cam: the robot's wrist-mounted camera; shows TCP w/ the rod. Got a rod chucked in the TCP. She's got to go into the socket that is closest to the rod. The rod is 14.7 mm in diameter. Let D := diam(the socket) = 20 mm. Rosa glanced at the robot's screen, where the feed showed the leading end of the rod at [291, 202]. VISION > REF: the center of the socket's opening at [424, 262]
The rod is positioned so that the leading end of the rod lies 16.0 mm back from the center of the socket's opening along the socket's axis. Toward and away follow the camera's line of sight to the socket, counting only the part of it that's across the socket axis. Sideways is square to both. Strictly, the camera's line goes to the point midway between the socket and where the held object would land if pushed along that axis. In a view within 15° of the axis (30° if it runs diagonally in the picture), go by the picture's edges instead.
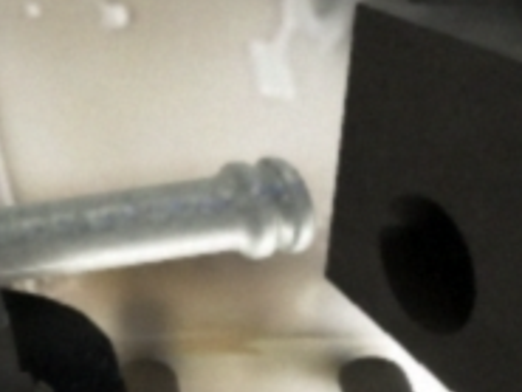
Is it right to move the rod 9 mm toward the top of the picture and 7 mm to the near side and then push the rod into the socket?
No. That move goes the wrong way. Swing the rod's tail end 8° toward the top of the picture and 5° to the near side, pivoting on its leading end. Move the rod 9 mm toward the bottom of the picture and 7 mm to the near side. Then slide it straight in.
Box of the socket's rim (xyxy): [379, 193, 475, 335]
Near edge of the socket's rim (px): [473, 264]
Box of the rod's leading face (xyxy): [267, 155, 318, 251]
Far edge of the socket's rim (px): [381, 260]
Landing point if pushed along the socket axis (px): [384, 202]
